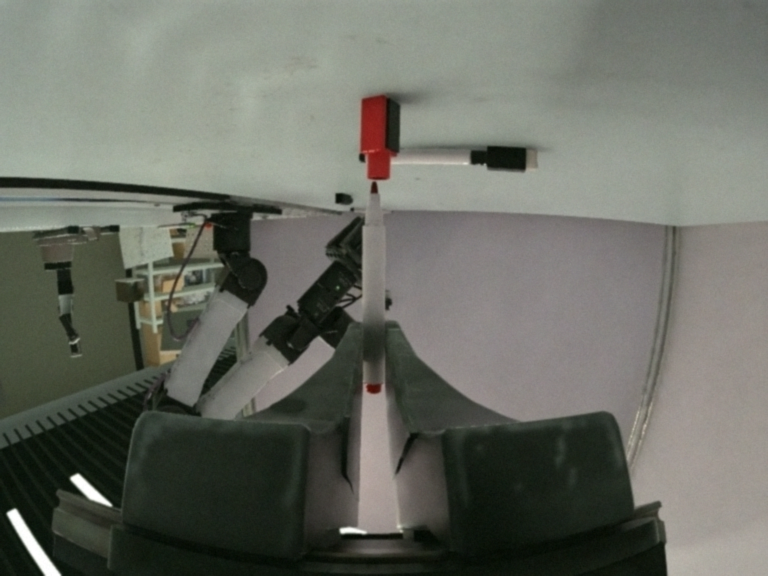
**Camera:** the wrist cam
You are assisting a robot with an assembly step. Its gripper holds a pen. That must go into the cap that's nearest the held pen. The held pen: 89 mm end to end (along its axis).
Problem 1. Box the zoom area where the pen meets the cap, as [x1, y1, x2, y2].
[330, 160, 430, 260]
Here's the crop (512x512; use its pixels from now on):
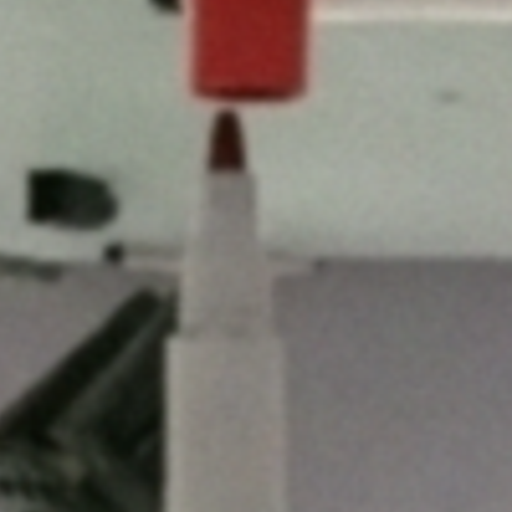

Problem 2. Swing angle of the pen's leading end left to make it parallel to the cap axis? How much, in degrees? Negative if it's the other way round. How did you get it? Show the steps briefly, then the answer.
Leading end at (226, 109)
20 mm back along its center line: (225, 359)
If it were straight, that would be at (221, 359)
The difference has a component of 3.8 px right
At about 12.67 px/mm, that's 3.8 / 12.67 = 0.3 mm
Its back end leans asin(0.3 / 20) = 1° that way, so its leading end points left
=> -1

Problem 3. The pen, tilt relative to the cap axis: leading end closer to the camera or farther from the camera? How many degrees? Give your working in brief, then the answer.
If it were straight, the pen would be seen about 81° from end-on
It's seen about 81° from end-on
Its back end leans 81 - 81 = 0°
=> 0°
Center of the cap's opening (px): (248, 94)
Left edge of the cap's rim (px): (200, 93)
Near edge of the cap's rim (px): (248, 86)
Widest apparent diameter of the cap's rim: 95 px
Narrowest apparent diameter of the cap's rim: 16 px
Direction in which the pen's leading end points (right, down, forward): [0.00, -0.99, -0.13]
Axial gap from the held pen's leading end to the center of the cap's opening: 0.8 mm
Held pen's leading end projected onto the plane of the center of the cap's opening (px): (227, 99)
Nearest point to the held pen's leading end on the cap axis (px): (248, 104)
